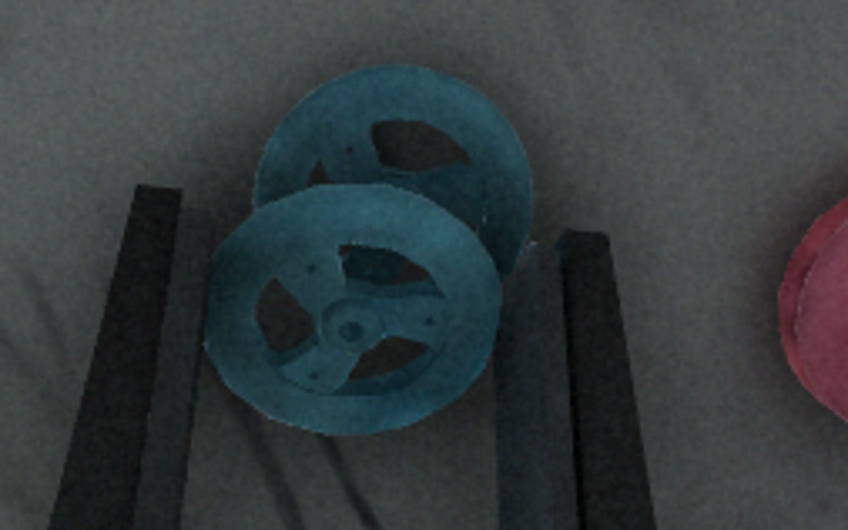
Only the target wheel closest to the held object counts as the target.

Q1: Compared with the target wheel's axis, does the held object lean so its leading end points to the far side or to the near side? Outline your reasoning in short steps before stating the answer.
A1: If it were straight, the held object would be seen about 20° from end-on
It's seen about 38° from end-on
Its rear end leans 38 - 20 = 18° to the far side, so its leading end points to the near side
=> Near side
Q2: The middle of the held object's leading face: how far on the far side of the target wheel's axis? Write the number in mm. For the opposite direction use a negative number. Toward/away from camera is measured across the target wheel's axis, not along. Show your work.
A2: Leading end at [350, 301], target wheel at [395, 211]
Gap along the axis ≈ 6.6 mm
Pushed straight on, it lands at [349, 280]
Its miss has a component of 63.5 px to the far side
Scale that way ≈ 8.83 px/mm
Offset = 63.5 / 8.83 = 7.2 mm
=> 7.2
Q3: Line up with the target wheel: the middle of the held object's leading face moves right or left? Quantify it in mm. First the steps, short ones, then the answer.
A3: Leading end at [350, 301], target wheel at [395, 211]
Gap along the axis ≈ 6.6 mm
Pushed straight on, it lands at [349, 280]
Its miss has a component of 53.4 px left
Scale that way ≈ 9.24 px/mm
Offset = 53.4 / 9.24 = 5.8 mm
=> 5.8 mm right
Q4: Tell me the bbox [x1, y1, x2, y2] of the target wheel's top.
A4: [257, 73, 532, 340]
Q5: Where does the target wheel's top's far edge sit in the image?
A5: [408, 341]
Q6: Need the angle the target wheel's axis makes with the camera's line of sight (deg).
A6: 16
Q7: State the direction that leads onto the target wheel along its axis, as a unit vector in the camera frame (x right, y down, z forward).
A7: [-0.01, -0.26, 0.97]
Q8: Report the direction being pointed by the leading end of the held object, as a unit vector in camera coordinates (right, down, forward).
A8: [-0.03, -0.53, 0.85]
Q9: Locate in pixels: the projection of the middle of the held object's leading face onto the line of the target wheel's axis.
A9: [399, 228]
